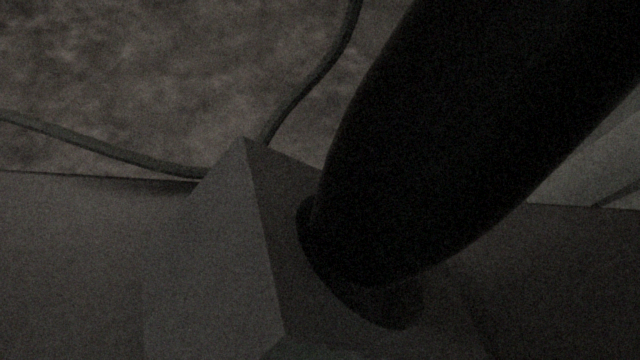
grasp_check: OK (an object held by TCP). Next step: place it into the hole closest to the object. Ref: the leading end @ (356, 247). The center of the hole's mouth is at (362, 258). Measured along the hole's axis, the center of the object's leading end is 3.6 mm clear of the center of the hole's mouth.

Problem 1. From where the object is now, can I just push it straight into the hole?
No. Swing the object's back end 6° toward the bottom of the picture and 12° away from the viewer, pivoting on its leading end. Shift the object 2.8 mm toward the bottom of the picture and 5.0 mm away from the viewer. Then slide it straight in.

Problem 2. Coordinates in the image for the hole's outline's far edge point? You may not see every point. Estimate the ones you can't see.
(388, 233)

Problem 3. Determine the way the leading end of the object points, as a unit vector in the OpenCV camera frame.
[-0.44, 0.65, 0.62]

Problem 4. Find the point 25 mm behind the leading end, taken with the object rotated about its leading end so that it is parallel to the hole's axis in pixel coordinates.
(432, 176)

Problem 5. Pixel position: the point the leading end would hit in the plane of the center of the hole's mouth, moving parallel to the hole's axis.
(346, 256)

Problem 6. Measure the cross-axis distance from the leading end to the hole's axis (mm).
5.7
